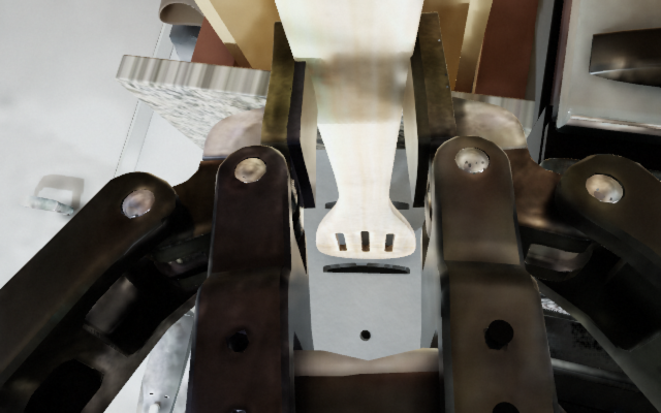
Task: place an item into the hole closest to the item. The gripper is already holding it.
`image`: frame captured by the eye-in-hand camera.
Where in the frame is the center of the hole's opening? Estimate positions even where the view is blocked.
(366, 267)
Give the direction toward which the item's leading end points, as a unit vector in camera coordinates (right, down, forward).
[0.08, 0.29, 0.95]
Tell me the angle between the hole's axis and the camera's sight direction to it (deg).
5 deg
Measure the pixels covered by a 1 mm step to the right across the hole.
1.5
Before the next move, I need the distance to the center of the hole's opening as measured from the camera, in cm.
31.2 cm
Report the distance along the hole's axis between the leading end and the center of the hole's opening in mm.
Can't tell exactly from nearly end-on: probably 0 to 21 mm. A side view would help.
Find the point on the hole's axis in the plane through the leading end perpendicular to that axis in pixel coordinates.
(366, 267)
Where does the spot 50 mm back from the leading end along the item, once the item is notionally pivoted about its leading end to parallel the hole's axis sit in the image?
(363, 245)
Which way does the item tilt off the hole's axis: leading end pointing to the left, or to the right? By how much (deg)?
left, 1 deg
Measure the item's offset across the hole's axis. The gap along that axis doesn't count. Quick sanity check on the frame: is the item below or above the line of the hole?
Above
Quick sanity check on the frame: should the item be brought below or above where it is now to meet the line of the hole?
Below
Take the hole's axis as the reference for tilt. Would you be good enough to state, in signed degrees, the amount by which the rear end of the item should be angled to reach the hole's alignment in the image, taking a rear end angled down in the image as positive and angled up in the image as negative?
+4°
